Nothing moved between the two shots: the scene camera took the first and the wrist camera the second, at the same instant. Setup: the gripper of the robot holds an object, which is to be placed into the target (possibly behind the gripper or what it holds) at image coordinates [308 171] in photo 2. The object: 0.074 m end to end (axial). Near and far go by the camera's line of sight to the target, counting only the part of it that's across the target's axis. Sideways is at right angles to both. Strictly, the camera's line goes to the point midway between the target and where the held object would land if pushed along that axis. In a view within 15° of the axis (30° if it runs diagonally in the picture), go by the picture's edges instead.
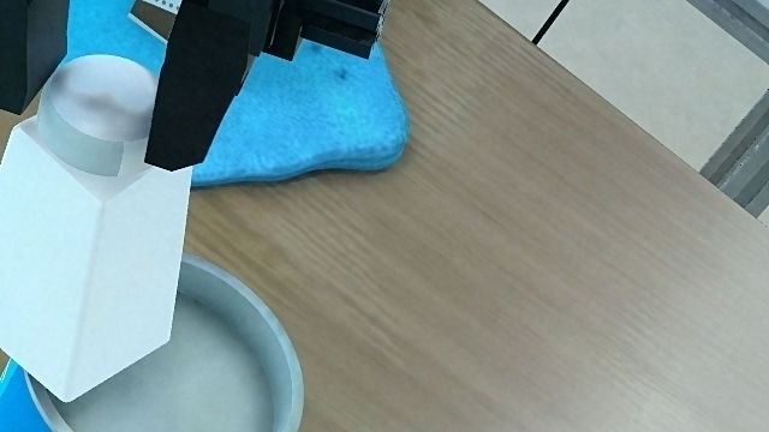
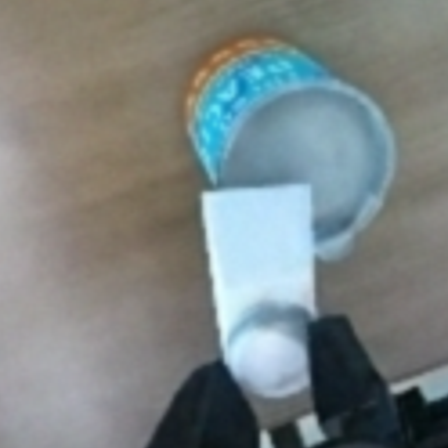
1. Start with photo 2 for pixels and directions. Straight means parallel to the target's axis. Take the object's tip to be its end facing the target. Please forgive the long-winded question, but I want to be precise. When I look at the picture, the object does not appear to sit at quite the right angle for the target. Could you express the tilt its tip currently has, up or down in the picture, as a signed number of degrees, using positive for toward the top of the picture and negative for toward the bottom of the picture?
+2°
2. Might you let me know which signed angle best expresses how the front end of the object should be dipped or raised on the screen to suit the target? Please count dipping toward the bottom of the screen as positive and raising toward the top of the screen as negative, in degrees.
+2°
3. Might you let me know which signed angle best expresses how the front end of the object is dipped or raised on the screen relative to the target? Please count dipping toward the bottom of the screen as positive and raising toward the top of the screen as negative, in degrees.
-2°
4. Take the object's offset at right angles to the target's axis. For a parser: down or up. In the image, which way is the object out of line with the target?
down
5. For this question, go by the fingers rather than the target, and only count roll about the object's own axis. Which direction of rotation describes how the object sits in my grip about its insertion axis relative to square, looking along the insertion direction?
Clockwise
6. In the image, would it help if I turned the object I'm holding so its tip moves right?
No
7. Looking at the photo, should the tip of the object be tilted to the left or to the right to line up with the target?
To the left.
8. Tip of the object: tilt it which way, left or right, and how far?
9° to the left
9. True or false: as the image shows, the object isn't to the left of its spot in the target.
False
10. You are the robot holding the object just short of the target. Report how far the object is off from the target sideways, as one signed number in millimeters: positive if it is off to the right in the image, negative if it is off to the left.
-20 mm
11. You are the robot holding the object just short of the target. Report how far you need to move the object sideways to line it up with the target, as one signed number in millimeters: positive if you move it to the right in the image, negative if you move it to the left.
+20 mm
